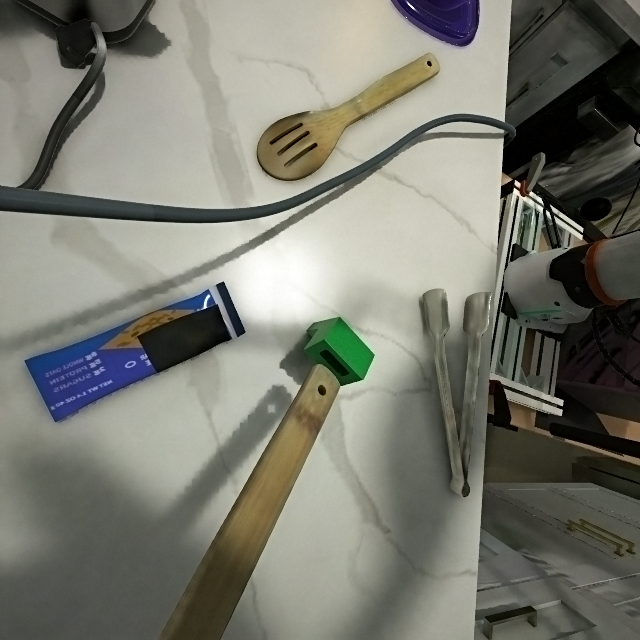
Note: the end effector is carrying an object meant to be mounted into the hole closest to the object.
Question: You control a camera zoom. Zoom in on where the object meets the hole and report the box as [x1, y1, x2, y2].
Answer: [250, 310, 440, 500]
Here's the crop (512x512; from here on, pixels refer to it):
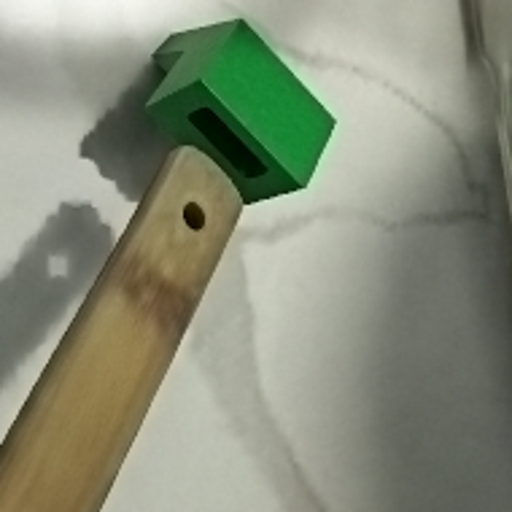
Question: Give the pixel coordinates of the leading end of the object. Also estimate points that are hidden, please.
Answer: x=210, y=168
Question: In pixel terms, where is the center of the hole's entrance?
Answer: x=227, y=143
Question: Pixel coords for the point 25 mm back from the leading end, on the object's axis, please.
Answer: x=174, y=236
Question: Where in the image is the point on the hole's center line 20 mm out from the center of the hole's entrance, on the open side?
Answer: x=197, y=195
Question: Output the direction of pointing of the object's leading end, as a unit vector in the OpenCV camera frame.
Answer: [0.38, -0.55, 0.74]
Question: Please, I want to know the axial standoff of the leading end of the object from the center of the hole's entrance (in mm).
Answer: 10.8
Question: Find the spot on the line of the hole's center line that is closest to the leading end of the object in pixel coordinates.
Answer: x=211, y=171
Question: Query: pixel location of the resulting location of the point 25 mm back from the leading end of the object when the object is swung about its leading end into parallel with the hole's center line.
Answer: x=168, y=239
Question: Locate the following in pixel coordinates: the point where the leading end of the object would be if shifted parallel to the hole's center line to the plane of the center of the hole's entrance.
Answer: x=226, y=141
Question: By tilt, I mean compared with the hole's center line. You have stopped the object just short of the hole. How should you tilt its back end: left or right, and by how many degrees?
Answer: Left, 2°
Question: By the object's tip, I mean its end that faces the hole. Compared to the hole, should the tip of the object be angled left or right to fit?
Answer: Right.
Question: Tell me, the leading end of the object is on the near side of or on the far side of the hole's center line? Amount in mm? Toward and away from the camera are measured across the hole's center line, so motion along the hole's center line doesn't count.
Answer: 0.5 mm to the near side
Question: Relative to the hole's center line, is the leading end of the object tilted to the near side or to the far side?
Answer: far side
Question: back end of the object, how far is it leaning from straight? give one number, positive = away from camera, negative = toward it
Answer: -6°
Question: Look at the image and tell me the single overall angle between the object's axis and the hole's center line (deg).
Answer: 7
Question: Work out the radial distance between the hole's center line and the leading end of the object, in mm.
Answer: 0.9
